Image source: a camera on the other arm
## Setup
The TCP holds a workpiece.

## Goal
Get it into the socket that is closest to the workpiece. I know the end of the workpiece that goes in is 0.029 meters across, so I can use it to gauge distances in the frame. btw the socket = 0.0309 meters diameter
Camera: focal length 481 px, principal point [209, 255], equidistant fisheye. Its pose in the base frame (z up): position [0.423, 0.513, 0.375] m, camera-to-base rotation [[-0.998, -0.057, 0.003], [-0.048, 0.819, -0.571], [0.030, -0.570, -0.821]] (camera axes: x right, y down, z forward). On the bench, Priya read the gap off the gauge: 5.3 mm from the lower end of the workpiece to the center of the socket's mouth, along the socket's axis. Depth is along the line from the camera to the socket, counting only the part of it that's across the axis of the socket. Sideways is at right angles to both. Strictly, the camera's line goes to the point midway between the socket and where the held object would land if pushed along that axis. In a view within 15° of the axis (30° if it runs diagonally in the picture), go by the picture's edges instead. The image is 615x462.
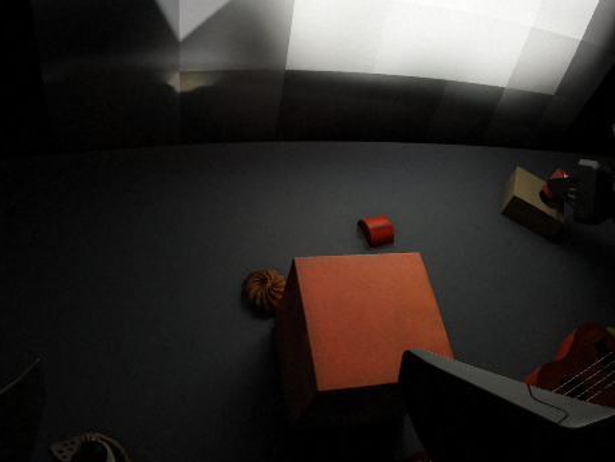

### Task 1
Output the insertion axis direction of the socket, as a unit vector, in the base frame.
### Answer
[0.00, 0.00, -1.00]
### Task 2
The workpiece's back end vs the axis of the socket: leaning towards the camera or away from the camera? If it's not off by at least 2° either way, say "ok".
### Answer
Away
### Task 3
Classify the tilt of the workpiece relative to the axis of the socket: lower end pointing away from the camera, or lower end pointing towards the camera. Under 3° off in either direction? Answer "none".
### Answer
Towards
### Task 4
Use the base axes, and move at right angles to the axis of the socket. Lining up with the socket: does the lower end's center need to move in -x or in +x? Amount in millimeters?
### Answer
Can't tell exactly from this view: somewhere between 6 mm -x and 4 mm +x. I'd look again from closer, or from another side.
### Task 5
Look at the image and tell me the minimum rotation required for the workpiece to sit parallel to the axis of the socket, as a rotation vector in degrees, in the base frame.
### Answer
[-5, 14, 0]
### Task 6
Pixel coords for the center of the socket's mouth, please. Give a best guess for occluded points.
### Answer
[549, 199]
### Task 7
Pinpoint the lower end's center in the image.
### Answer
[550, 194]
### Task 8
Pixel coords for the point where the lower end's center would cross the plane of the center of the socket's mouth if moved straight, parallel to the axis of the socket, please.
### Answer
[548, 197]
